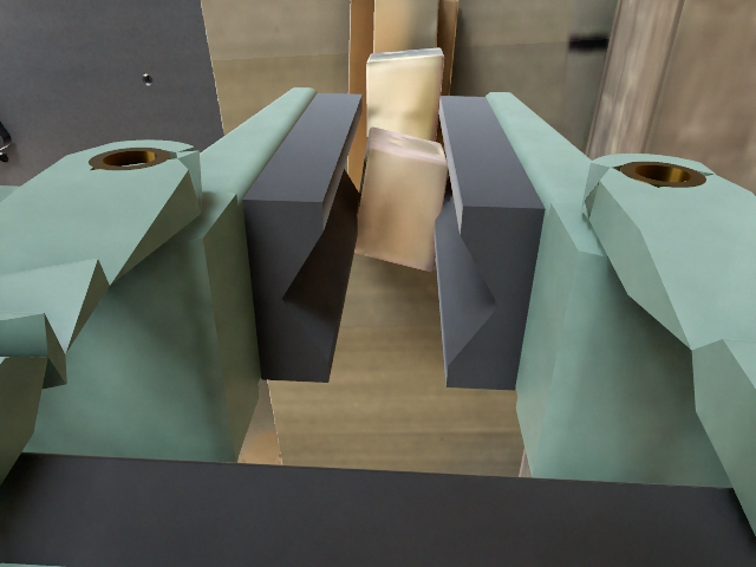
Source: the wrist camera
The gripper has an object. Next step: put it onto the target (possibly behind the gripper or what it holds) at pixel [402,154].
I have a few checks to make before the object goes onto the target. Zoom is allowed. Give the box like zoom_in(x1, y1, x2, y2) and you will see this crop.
zoom_in(270, 0, 620, 350)
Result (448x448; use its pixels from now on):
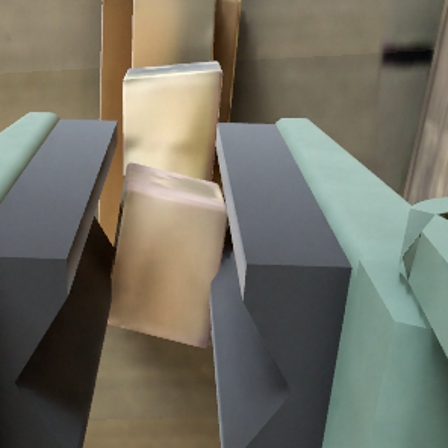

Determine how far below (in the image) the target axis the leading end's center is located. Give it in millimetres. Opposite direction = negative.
-5.5

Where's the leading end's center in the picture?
[166, 240]

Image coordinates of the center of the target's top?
[169, 197]

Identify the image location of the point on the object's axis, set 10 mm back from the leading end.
[165, 265]

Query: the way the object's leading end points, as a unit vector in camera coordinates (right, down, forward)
[0.05, -0.47, 0.88]

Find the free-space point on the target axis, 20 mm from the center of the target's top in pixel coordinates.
[167, 228]

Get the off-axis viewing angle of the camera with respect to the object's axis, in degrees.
19°

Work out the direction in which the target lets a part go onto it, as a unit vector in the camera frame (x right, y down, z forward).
[0.05, -0.47, 0.88]

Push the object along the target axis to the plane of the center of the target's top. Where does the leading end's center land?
[171, 169]

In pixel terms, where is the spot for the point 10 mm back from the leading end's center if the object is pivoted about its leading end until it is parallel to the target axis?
[165, 265]
